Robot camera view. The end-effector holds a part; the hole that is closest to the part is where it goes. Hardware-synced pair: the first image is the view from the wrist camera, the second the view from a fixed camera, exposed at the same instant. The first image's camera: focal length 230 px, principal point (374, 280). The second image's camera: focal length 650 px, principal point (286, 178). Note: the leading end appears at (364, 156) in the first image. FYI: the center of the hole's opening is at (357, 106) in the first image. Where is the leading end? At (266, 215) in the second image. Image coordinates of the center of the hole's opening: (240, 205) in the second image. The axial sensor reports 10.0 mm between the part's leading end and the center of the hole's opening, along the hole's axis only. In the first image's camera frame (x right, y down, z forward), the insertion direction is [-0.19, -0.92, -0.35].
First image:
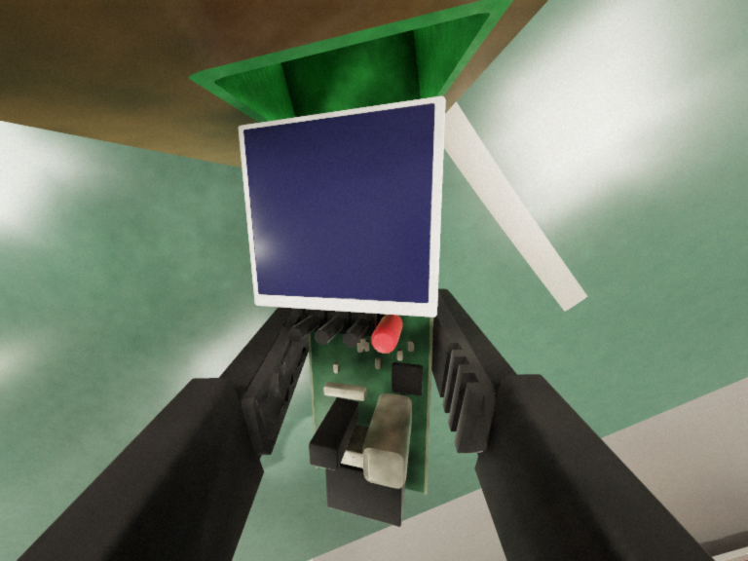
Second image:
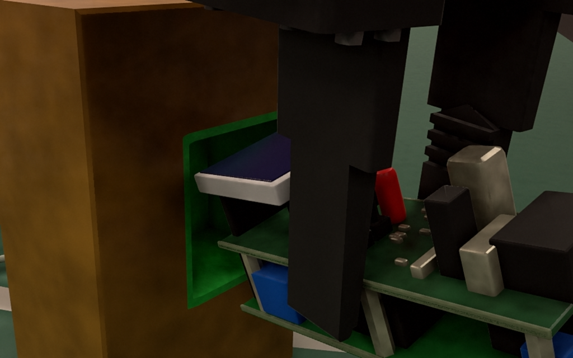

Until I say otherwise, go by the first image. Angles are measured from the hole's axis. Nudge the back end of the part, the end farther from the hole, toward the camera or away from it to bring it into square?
Away from it
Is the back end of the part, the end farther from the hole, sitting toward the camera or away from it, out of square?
Toward the camera
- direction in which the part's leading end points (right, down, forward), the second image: [-0.64, -0.08, 0.76]
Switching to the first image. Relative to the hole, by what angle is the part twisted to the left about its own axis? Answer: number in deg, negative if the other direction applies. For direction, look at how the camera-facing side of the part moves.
13
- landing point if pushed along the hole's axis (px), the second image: (239, 206)
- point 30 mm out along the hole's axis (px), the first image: (381, 239)
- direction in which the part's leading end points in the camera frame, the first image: [-0.01, -0.99, -0.16]
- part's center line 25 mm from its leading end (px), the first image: (366, 261)
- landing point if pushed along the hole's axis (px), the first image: (355, 107)
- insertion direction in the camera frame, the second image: [-0.78, -0.23, 0.59]
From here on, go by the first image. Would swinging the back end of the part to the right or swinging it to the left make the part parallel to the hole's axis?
right
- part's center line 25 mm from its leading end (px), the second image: (329, 227)
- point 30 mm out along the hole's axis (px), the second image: (327, 234)
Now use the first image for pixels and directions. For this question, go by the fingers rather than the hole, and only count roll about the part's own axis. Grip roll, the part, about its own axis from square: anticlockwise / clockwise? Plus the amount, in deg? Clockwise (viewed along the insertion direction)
14° anticlockwise
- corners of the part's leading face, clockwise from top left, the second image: (192, 174), (290, 122), (328, 249), (241, 311)
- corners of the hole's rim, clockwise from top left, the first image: (210, 80), (493, 9), (422, 118), (303, 144)
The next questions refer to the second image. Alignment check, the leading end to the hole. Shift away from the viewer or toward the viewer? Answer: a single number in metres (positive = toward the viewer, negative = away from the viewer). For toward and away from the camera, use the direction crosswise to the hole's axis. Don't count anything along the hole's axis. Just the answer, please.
-0.0003
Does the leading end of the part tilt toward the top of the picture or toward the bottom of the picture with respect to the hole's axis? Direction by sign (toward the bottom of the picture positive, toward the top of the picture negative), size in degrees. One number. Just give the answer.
5
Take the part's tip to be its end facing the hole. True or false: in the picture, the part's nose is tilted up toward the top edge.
False
